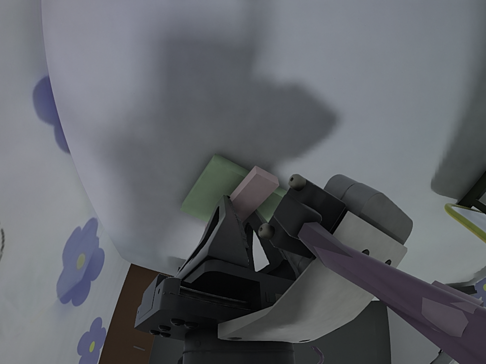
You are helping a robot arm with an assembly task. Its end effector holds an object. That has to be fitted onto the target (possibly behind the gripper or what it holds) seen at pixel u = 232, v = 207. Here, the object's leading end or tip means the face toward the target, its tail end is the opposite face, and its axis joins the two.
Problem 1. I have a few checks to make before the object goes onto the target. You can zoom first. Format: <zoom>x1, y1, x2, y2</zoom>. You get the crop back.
<zoom>140, 60, 380, 300</zoom>
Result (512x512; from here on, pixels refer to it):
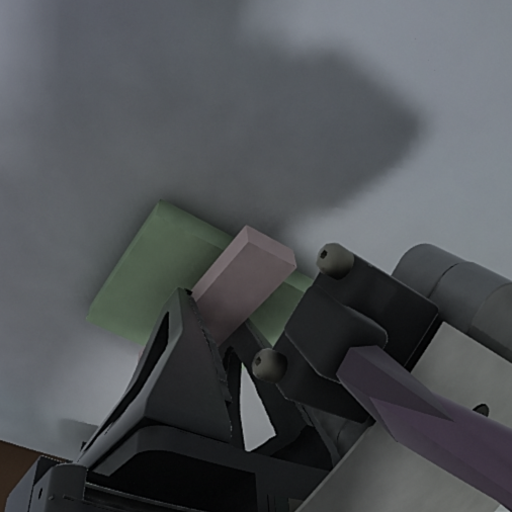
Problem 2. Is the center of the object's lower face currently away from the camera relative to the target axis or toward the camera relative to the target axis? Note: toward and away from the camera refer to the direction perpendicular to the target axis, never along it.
toward
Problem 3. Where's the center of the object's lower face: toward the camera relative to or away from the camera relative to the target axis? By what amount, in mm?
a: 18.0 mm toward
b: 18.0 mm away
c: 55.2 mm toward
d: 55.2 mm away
a
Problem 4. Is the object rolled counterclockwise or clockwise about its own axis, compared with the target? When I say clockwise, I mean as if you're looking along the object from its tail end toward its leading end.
clockwise
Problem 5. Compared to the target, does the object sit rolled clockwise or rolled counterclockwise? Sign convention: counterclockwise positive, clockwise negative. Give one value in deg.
-2
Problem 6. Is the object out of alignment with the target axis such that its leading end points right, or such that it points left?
left
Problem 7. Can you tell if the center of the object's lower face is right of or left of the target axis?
right
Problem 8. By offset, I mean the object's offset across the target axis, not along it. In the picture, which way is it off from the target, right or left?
right
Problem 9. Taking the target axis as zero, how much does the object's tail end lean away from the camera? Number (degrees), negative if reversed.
-7
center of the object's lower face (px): (208, 307)
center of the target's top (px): (197, 314)
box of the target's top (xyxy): [84, 213, 331, 382]
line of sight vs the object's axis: 45°
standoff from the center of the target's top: 9.5 mm
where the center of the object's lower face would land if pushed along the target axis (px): (211, 288)
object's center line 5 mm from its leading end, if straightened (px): (206, 317)
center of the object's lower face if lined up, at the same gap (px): (194, 333)
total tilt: 10°
